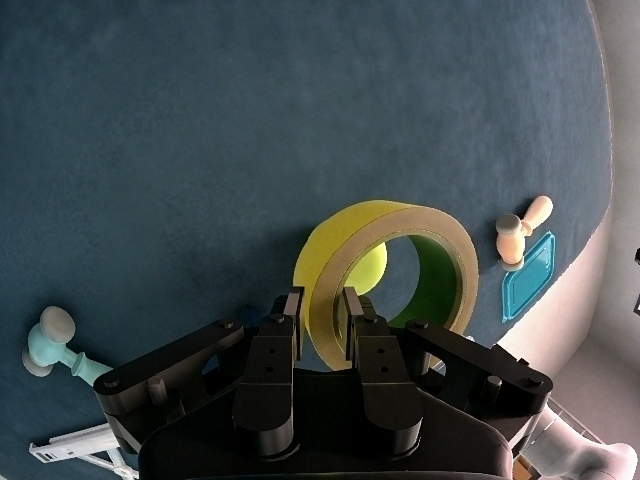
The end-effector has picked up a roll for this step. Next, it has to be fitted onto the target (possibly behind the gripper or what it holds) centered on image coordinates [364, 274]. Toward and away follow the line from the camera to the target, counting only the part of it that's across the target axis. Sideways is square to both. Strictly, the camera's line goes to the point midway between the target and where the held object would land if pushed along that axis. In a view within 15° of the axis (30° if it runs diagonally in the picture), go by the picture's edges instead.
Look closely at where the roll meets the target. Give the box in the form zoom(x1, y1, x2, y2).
zoom(280, 160, 540, 420)
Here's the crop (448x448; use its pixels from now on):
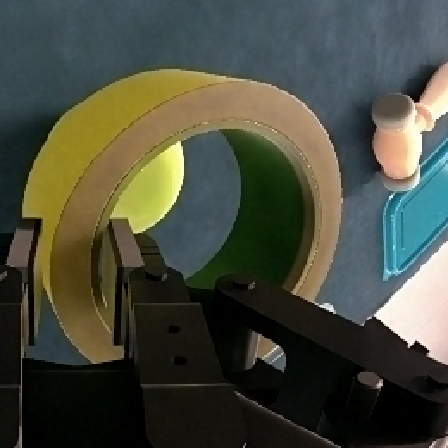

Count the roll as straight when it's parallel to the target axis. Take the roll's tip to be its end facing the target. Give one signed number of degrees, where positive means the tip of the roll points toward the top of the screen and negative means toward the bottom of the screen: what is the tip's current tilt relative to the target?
-2.3

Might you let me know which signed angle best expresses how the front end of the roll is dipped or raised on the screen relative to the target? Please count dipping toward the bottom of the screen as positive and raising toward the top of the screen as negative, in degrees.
+2.3°

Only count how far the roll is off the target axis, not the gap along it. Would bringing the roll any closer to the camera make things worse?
Yes

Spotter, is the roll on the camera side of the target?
Yes

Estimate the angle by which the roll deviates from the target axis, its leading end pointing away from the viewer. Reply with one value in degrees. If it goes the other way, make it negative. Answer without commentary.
11.6

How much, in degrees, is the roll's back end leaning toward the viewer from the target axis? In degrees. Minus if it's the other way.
11.6
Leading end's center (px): (157, 202)
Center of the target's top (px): (144, 197)
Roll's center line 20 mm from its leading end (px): (178, 219)
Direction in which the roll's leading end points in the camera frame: [-0.23, -0.18, 0.96]
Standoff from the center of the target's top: 11.4 mm
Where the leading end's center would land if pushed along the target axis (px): (143, 190)
